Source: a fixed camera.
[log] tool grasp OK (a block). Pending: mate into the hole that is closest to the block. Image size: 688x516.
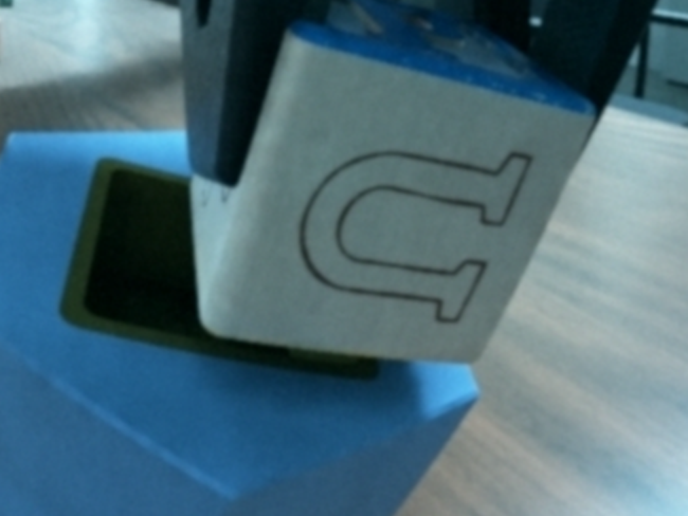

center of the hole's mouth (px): (221, 258)
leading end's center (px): (321, 273)
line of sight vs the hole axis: 55°
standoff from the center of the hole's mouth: 5.8 mm
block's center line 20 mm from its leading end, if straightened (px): (385, 124)
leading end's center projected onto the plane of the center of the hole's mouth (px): (305, 310)
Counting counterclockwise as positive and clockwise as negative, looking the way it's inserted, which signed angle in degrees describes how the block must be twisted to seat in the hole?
-2°
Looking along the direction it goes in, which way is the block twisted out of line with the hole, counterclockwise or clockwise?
It's twisted 2° counterclockwise out of line.
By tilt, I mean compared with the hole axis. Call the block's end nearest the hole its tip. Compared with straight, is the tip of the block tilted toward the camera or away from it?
The tip is tilted 4° toward the camera.
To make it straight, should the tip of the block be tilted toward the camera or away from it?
The tip should be tilted 4° away from the camera.
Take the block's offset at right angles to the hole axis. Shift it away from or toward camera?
Away
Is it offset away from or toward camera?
Toward
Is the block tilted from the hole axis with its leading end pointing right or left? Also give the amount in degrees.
right, 2°
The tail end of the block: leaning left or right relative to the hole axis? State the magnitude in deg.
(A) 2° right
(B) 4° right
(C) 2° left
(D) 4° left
C
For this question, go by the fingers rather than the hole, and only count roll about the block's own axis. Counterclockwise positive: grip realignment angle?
+5°
